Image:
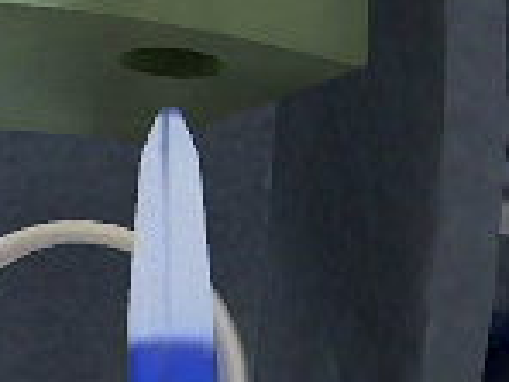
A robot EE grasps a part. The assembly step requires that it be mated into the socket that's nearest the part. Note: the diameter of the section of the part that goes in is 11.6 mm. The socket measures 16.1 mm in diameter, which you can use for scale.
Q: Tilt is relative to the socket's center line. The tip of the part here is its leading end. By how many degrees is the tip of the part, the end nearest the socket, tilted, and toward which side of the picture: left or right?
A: 4° to the left
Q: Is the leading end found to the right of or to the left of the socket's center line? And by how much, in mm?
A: 0 mm
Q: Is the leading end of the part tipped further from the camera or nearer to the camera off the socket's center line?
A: Further
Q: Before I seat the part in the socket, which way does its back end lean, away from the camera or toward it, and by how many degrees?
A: Toward the camera, by 17 degrees.
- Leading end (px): [169, 110]
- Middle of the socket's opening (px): [171, 63]
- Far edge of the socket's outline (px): [170, 77]
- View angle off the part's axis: 61 degrees
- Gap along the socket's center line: 7 mm
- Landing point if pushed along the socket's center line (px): [172, 68]
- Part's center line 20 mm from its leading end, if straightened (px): [159, 242]
